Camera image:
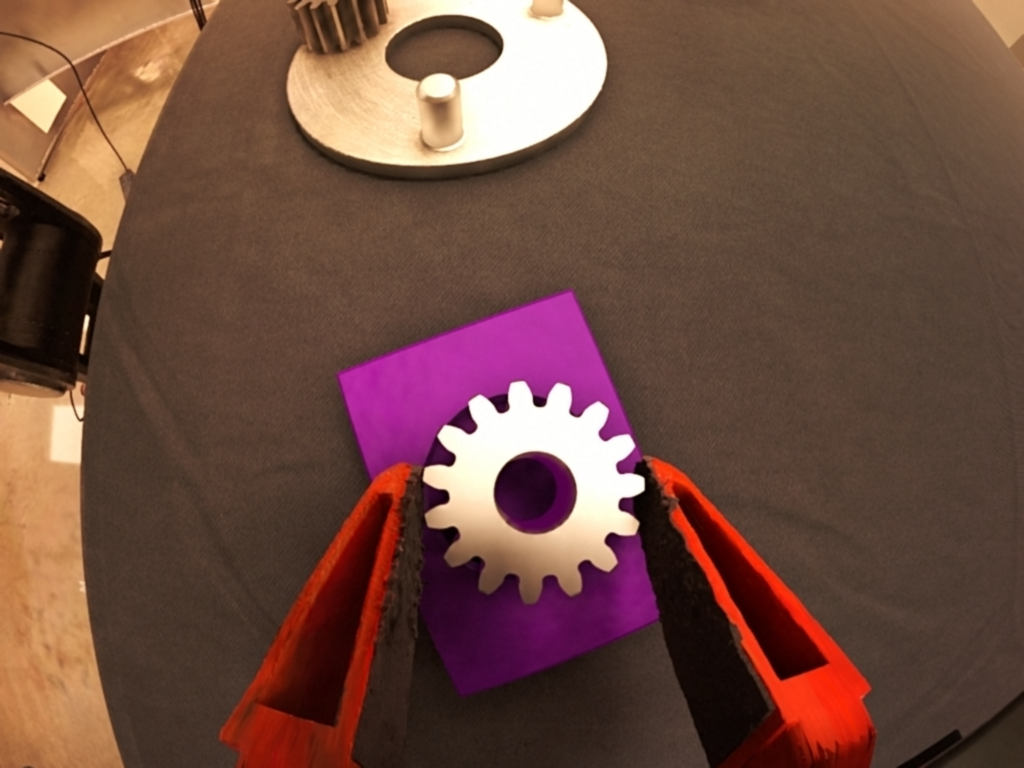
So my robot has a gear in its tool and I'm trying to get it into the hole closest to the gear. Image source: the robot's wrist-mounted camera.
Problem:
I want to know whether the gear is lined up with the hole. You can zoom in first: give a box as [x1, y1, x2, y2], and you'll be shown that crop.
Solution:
[330, 290, 720, 680]
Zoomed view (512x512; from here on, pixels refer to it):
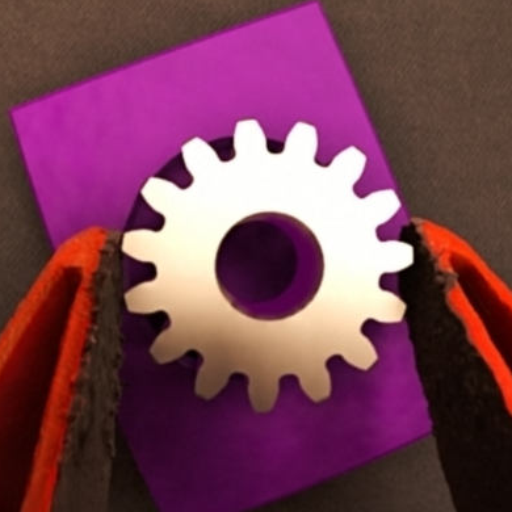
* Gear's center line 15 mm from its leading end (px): (263, 263)

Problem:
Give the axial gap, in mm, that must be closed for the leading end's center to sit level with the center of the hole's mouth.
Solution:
Unclear from nearly end-on: roughly 0 to 11 mm. A side view would settle it.
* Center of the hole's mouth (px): (243, 258)
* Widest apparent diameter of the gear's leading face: 231 px
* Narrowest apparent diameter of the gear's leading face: 228 px
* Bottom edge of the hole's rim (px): (243, 380)
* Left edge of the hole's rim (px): (119, 257)
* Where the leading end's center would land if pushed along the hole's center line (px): (255, 261)
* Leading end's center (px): (256, 261)

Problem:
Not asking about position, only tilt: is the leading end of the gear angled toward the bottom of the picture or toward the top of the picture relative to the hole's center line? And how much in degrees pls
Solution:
0°

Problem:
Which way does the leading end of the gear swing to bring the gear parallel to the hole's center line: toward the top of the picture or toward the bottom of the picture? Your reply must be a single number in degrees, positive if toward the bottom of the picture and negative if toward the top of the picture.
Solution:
0
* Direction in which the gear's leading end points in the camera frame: [-0.05, 0.20, 0.98]
